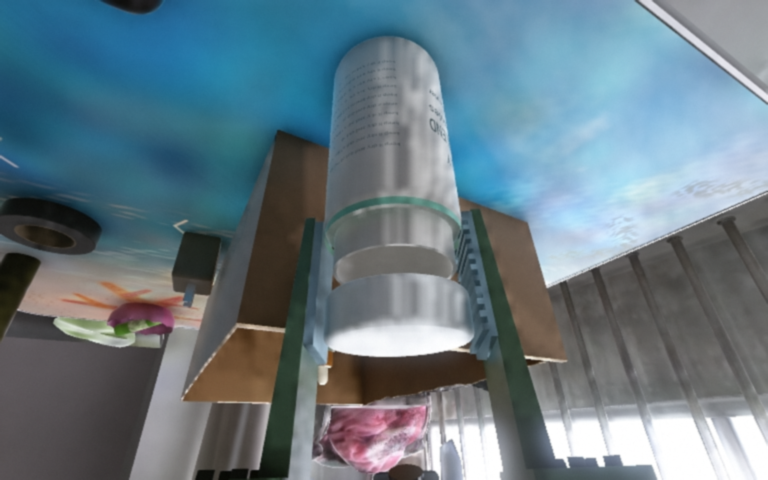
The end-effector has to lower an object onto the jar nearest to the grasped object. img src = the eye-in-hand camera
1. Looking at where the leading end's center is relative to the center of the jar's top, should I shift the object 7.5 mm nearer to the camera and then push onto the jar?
Yes. It's already straight, so go ahead.
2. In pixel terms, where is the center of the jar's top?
(394, 273)
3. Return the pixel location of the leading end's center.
(396, 299)
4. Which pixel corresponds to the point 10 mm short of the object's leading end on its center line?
(398, 327)
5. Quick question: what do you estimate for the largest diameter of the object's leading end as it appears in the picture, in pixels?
142
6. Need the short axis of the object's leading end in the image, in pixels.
47
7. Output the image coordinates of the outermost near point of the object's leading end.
(395, 271)
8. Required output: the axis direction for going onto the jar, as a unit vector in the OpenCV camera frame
[-0.02, -0.87, 0.49]
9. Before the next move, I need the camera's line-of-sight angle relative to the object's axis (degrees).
71
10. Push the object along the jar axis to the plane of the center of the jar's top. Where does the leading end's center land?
(395, 281)
